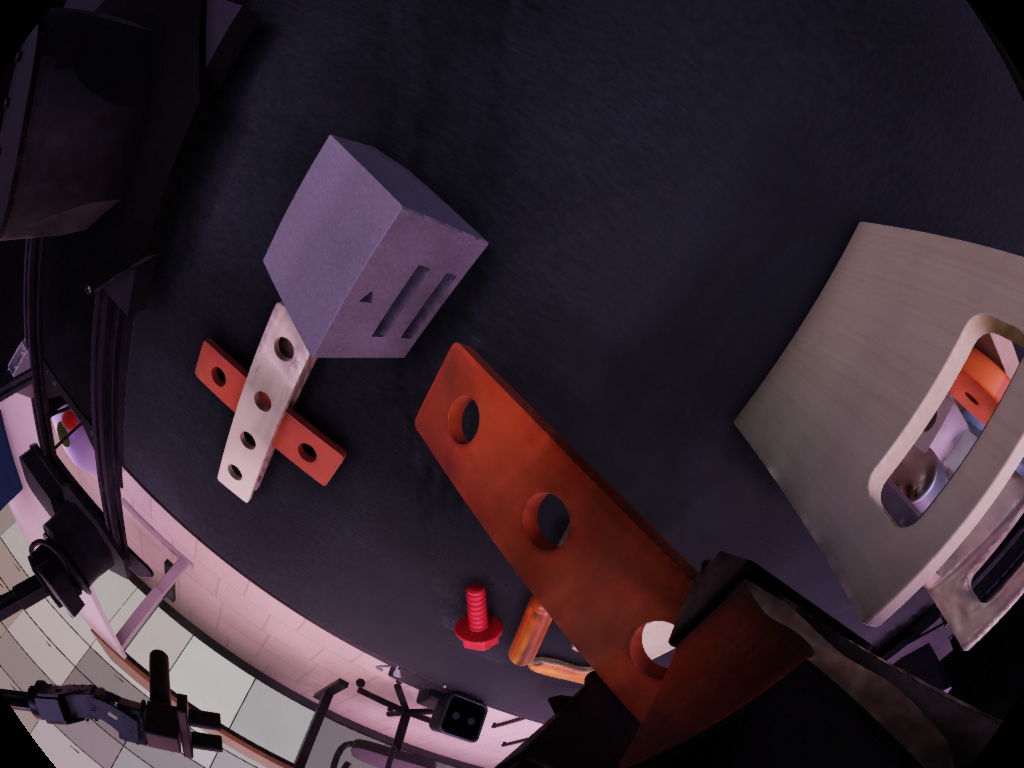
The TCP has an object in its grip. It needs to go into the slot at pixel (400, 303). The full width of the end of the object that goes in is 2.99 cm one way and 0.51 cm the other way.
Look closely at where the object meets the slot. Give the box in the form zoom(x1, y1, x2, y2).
zoom(240, 90, 800, 650)
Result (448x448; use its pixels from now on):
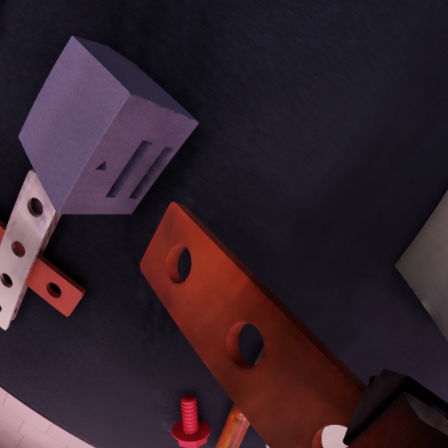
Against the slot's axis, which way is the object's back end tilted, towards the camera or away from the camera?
towards
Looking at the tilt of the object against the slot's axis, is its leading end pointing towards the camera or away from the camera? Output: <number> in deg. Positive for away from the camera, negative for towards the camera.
22
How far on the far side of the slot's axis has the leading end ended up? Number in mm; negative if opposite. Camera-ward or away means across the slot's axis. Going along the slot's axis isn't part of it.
-3
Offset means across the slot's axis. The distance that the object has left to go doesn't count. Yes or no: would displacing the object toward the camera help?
No
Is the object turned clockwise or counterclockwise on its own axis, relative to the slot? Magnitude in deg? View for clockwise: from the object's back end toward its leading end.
counterclockwise, 2°
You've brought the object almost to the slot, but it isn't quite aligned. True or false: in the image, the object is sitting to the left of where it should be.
True
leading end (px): [159, 235]
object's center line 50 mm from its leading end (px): [239, 334]
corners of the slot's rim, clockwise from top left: [143, 140], [152, 142], [115, 197], [105, 197]
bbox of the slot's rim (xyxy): [105, 140, 152, 197]
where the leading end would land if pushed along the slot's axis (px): [114, 175]
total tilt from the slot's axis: 22°
